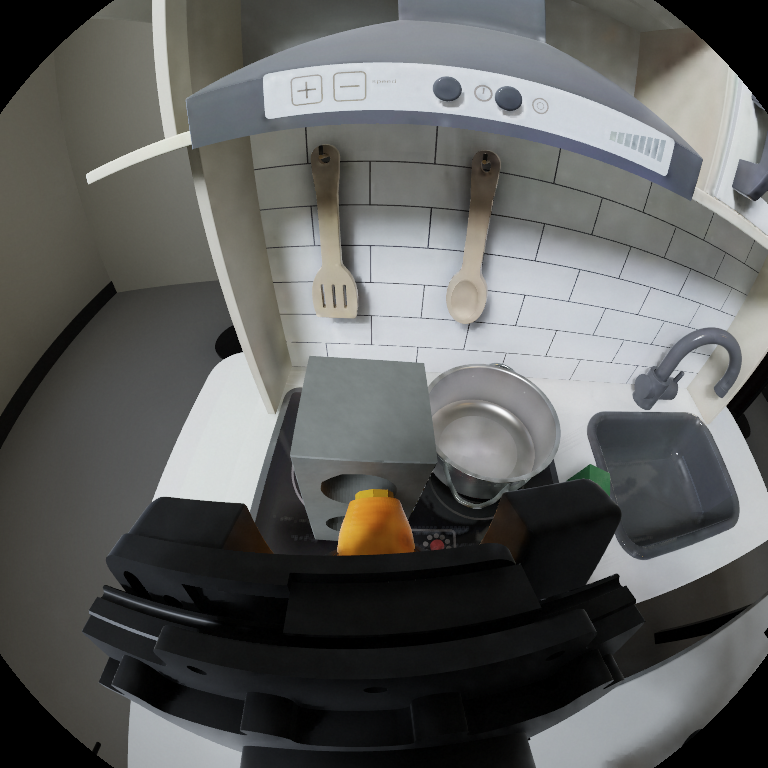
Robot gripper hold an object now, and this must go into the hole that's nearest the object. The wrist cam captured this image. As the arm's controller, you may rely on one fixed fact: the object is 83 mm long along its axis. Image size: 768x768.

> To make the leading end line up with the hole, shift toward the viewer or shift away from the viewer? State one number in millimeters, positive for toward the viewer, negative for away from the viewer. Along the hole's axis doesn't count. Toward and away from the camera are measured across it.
-0.7
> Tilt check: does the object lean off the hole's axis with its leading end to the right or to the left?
left
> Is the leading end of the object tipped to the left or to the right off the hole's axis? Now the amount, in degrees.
2° left
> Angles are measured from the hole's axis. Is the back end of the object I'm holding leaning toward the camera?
No.
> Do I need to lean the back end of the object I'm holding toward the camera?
Yes.
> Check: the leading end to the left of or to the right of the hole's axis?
right
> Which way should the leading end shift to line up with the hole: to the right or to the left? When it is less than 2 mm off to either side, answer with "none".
left
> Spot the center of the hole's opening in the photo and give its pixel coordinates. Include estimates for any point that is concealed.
[358, 490]
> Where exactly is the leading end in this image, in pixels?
[374, 493]
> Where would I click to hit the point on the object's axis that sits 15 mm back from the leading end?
[375, 523]
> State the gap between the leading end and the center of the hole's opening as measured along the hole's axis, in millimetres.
1.7
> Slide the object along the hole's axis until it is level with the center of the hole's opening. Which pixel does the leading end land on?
[374, 490]
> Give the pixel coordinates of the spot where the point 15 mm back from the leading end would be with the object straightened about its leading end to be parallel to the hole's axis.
[374, 521]
